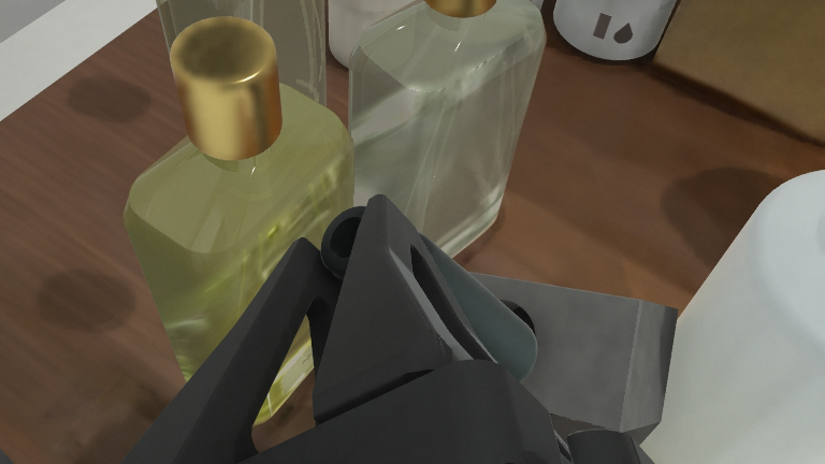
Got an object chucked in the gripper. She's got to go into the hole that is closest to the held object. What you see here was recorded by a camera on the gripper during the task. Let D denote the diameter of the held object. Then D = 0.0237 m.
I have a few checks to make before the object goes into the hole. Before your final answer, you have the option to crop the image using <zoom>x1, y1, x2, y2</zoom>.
<zoom>390, 244, 610, 464</zoom>
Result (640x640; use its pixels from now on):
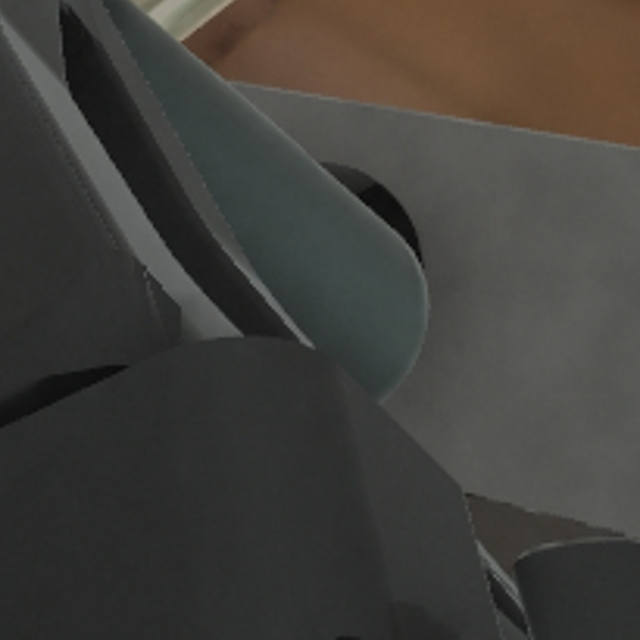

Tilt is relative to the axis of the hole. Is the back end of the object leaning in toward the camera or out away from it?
away

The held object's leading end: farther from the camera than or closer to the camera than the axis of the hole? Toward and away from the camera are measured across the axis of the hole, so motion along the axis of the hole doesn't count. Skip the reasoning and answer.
closer

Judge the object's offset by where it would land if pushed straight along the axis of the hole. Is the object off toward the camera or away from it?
toward

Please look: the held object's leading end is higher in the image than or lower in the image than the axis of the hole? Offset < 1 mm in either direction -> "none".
lower
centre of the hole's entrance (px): [317, 277]
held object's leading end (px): [329, 325]
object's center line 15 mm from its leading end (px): [264, 274]
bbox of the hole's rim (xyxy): [214, 162, 423, 391]
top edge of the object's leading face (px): [348, 219]
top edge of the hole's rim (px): [319, 162]
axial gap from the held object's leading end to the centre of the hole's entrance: 13.3 mm
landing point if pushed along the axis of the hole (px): [379, 325]
